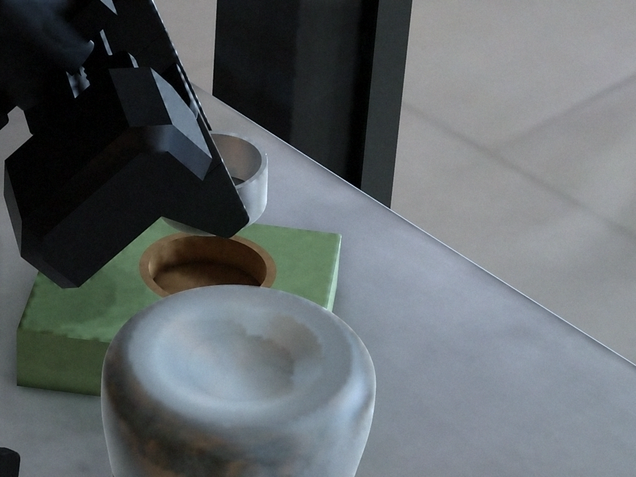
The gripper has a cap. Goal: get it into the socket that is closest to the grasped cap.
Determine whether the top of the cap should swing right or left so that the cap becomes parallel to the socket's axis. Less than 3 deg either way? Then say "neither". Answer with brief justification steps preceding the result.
Bottom at (211, 206)
10 mm back along its center line: (210, 183)
If it were straight, that would be at (212, 183)
The difference has a component of 2.5 px left
At about 2.89 px/mm, that's 2.5 / 2.89 = 0.9 mm
Its top leans asin(0.9 / 10) = 5° that way, so its bottom points right
Answer: Right

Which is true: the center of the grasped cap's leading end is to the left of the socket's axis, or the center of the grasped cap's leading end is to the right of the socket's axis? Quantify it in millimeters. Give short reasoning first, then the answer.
Bottom at (211, 206), socket at (207, 268)
Gap along the axis ≈ 26.6 mm
Pushed straight in, it lands at (208, 268)
Its miss has a component of 0.5 px right
Scale that way ≈ 2.82 px/mm
Offset = 0.5 / 2.82 = 0.2 mm
Answer: 0.2 mm right

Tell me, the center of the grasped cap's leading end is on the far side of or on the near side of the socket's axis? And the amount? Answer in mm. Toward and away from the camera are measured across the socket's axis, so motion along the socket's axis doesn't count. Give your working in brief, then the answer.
Bottom at (211, 206), socket at (207, 268)
Gap along the axis ≈ 26.6 mm
Pushed straight in, it lands at (208, 268)
Its miss has a component of 0.4 px to the near side
Scale that way ≈ 1.66 px/mm
Offset = 0.4 / 1.66 = 0.2 mm
Answer: 0.2 mm to the near side

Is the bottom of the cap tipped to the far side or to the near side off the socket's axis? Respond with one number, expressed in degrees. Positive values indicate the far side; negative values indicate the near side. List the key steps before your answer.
If it were straight, the cap would be seen about 55° from end-on
It's seen about 54° from end-on
Its top leans 55 - 54 = 1° to the near side, so its bottom points to the far side
Answer: +1
